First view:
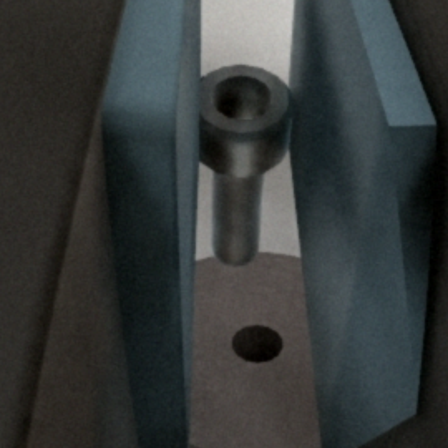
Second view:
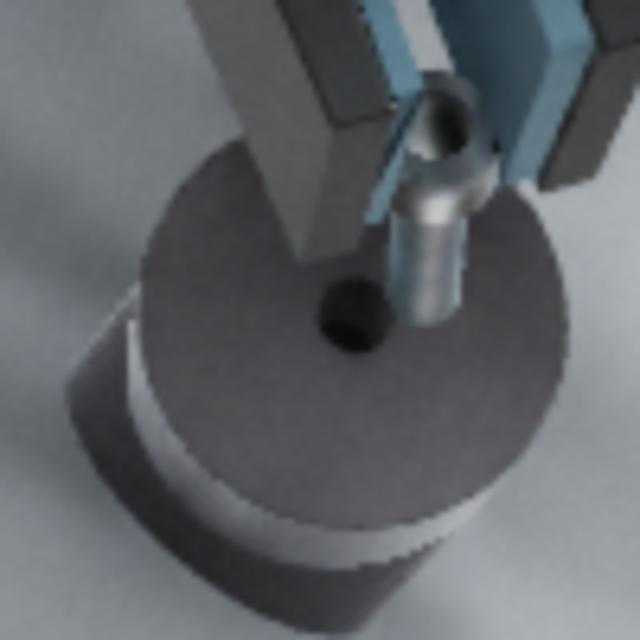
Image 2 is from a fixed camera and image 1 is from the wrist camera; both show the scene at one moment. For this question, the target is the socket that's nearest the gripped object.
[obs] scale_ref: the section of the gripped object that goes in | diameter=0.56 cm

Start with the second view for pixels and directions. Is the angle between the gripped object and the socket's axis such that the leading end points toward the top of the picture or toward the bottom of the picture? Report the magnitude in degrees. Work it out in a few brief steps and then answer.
Leading end at (423, 296)
20 mm back along its center line: (431, 166)
If it were straight, that would be at (458, 231)
The difference has a component of 65.5 px toward the top of the picture
At about 13.55 px/mm, that's 65.5 / 13.55 = 4.8 mm
Its tail end leans asin(4.8 / 20) = 14° that way, so its leading end points toward the bottom of the picture
So: 14 deg down
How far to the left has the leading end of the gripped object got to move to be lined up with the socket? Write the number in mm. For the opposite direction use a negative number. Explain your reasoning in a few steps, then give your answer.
Leading end at (423, 296), socket at (356, 315)
Gap along the axis ≈ 14.2 mm
Pushed straight in, it lands at (400, 336)
Its miss has a component of 45.1 px to the right
Scale that way ≈ 12.34 px/mm
Offset = 45.1 / 12.34 = 3.7 mm
So: 3.7
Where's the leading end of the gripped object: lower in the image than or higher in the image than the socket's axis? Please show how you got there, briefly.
Leading end at (423, 296), socket at (356, 315)
Gap along the axis ≈ 14.2 mm
Pushed straight in, it lands at (400, 336)
Its miss has a component of 19.4 px toward the bottom of the picture
Scale that way ≈ 12.06 px/mm
Offset = 19.4 / 12.06 = 1.6 mm
So: lower
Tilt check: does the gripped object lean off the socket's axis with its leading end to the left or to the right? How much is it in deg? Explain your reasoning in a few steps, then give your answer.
Leading end at (423, 296)
20 mm back along its center line: (431, 166)
If it were straight, that would be at (458, 231)
The difference has a component of 26.3 px to the left
At about 13.91 px/mm, that's 26.3 / 13.91 = 1.9 mm
Its tail end leans asin(1.9 / 20) = 5° that way, so its leading end points to the right
So: 5 deg right
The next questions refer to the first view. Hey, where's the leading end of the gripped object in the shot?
(234, 248)
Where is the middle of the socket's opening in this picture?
(257, 343)
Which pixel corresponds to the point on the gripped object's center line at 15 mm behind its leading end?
(238, 170)
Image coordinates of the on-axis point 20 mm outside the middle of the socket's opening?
(262, 226)
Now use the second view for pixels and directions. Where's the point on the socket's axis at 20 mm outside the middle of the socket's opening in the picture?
(384, 255)
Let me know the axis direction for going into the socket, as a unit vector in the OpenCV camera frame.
[-0.20, 0.17, 0.97]
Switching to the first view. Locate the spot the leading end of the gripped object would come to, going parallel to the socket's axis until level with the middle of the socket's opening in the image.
(233, 327)
